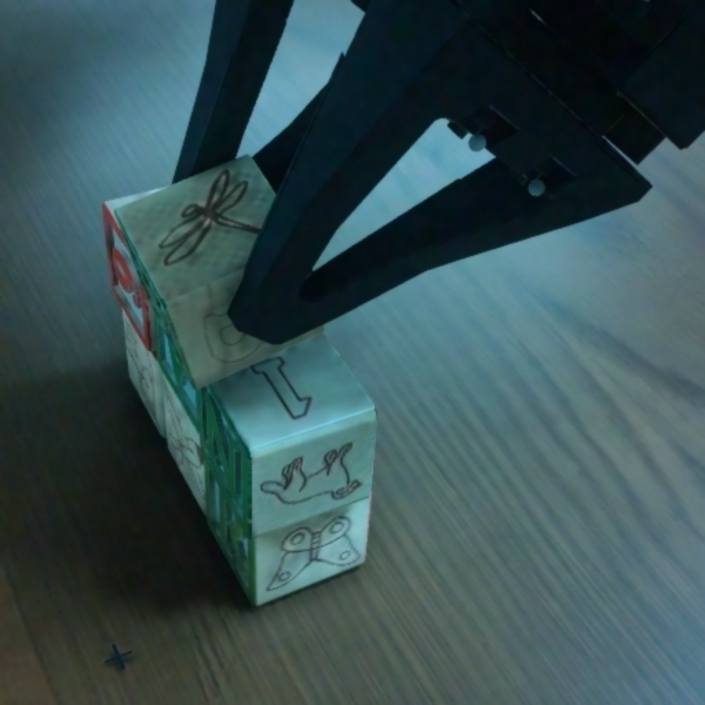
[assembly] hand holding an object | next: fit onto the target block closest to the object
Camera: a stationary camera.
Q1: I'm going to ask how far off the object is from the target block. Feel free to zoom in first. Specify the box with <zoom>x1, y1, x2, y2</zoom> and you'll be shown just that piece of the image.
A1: <zoom>20, 120, 440, 540</zoom>
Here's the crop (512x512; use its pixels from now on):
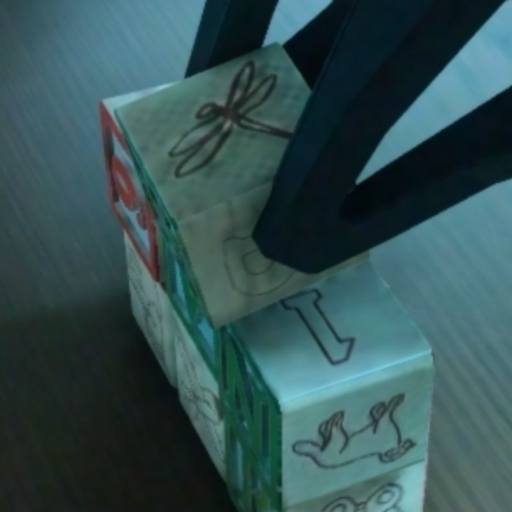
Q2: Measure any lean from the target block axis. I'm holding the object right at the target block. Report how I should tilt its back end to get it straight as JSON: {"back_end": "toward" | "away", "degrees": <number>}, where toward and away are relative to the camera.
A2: {"back_end": "away", "degrees": 10}
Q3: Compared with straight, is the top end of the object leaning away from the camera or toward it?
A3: Toward
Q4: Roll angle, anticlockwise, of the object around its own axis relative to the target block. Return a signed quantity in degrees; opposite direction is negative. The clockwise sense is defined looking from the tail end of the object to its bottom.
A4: -1
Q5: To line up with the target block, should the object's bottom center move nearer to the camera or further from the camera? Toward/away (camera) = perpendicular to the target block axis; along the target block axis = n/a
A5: nearer
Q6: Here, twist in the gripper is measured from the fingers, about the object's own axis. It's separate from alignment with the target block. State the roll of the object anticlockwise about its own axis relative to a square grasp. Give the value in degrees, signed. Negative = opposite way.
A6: -1
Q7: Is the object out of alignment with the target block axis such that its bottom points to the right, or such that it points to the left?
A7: right
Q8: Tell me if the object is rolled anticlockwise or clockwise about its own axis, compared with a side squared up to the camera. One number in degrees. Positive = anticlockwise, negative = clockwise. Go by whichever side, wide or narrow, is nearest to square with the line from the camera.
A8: +10
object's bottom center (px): (261, 241)
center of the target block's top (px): (323, 322)
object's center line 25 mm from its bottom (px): (232, 145)
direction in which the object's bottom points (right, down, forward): [0.10, 0.60, 0.79]
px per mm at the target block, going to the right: 5.7
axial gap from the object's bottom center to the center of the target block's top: 10 mm
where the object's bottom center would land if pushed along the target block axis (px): (261, 281)
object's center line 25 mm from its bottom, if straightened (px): (258, 126)
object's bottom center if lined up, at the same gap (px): (324, 281)
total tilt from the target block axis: 14°
